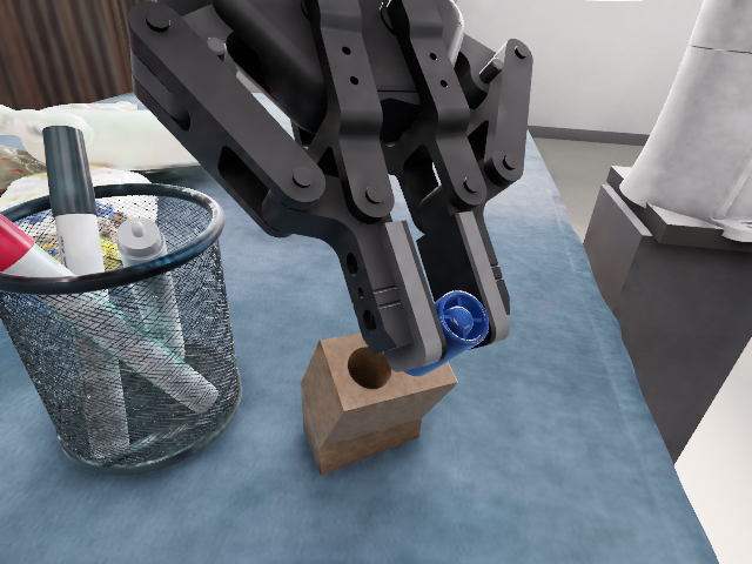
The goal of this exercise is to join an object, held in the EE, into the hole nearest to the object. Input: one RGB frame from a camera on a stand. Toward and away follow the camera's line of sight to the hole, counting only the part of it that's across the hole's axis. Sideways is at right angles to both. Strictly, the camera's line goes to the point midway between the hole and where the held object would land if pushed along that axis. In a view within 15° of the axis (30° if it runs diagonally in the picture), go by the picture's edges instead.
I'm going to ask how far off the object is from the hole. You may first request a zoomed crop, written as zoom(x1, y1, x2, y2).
zoom(260, 200, 560, 500)
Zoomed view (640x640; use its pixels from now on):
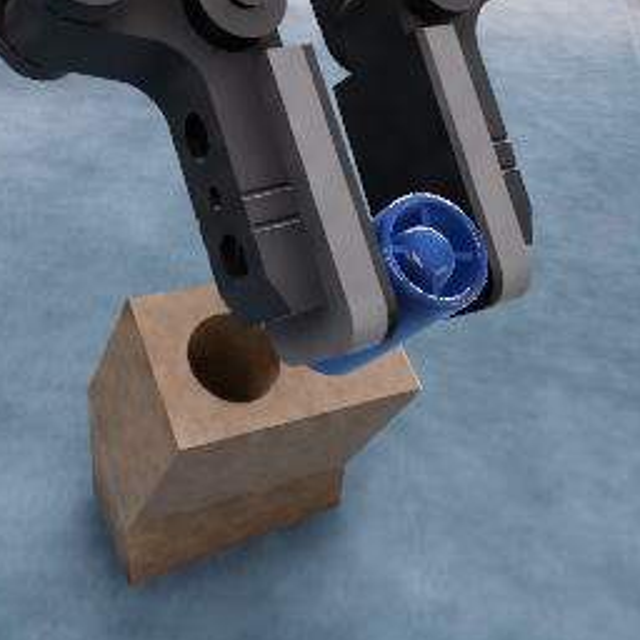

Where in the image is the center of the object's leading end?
(327, 322)

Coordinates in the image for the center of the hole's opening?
(234, 356)

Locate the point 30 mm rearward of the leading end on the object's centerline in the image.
(435, 250)

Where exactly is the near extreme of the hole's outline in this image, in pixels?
(208, 392)

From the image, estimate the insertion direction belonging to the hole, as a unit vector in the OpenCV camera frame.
[-0.30, 0.59, 0.75]

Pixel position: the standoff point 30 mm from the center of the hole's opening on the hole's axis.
(291, 269)

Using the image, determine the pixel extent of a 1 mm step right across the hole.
5.7

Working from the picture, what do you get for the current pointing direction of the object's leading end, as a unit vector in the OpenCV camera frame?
[-0.37, 0.42, 0.83]

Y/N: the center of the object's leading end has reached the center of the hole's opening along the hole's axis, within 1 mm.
no

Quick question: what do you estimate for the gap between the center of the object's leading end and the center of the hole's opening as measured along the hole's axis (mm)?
31.8 mm

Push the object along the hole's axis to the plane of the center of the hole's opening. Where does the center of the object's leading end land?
(260, 410)

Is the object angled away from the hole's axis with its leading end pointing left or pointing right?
left

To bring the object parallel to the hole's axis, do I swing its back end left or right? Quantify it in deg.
left, 9.4 degrees

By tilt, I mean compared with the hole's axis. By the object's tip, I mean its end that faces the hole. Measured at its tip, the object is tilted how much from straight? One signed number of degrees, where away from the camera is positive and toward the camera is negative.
+6.6°

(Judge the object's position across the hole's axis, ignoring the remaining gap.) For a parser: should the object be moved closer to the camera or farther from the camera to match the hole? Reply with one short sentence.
It should be moved farther from the camera.

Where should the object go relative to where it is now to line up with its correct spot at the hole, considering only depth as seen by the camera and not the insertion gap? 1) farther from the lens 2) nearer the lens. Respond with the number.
1
